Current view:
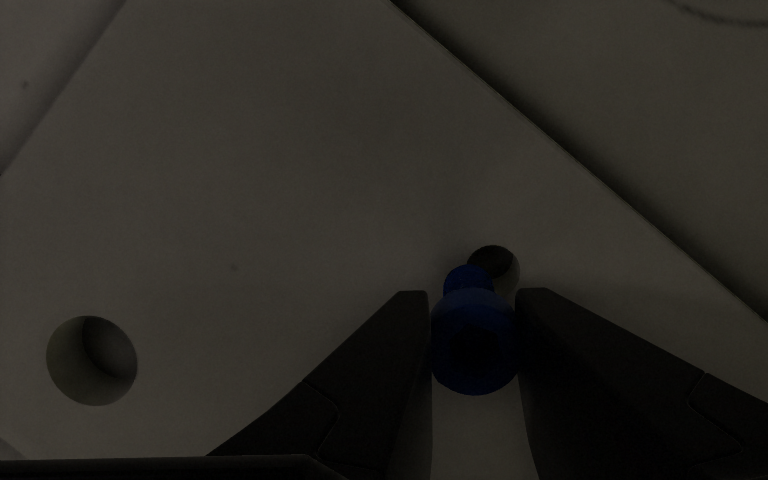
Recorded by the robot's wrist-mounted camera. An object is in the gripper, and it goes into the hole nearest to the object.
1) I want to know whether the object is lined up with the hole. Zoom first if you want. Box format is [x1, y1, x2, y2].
[400, 210, 560, 370]
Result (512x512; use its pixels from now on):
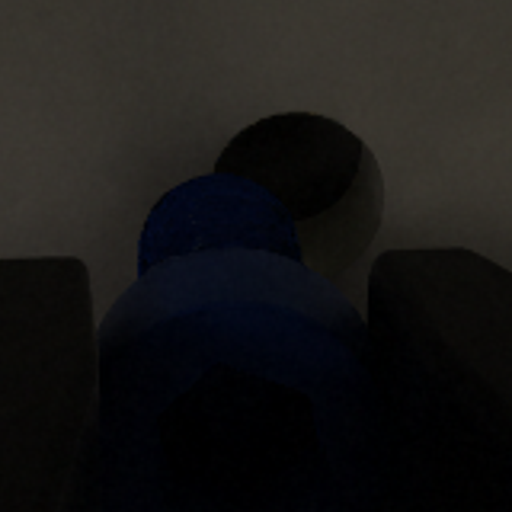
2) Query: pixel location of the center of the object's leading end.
(218, 246)
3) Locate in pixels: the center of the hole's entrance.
(296, 198)
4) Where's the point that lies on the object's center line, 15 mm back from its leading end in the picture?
(227, 343)
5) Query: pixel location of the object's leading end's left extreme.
(137, 244)
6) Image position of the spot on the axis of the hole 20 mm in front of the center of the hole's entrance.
(319, 293)
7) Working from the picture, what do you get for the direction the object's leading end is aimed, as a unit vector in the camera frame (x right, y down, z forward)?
[0.08, -0.24, 0.97]
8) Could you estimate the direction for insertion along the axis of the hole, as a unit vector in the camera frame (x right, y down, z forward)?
[0.09, -0.17, 0.98]
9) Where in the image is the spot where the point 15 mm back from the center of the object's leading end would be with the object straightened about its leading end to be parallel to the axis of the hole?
(225, 321)
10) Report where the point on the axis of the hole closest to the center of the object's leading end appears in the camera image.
(298, 206)
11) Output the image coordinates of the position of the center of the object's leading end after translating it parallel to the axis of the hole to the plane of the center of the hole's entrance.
(217, 237)
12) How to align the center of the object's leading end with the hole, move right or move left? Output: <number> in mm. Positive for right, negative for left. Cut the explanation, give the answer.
+4
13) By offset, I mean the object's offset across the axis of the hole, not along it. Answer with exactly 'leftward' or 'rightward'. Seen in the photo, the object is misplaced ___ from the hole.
leftward
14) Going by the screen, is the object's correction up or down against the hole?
The correction is up on the screen.
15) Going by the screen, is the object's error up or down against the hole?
The error is down on the screen.
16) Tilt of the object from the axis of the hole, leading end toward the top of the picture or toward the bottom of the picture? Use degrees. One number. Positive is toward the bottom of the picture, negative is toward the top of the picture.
-4
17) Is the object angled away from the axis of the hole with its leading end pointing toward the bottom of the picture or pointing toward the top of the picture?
up
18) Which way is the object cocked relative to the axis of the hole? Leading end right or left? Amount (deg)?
0 deg
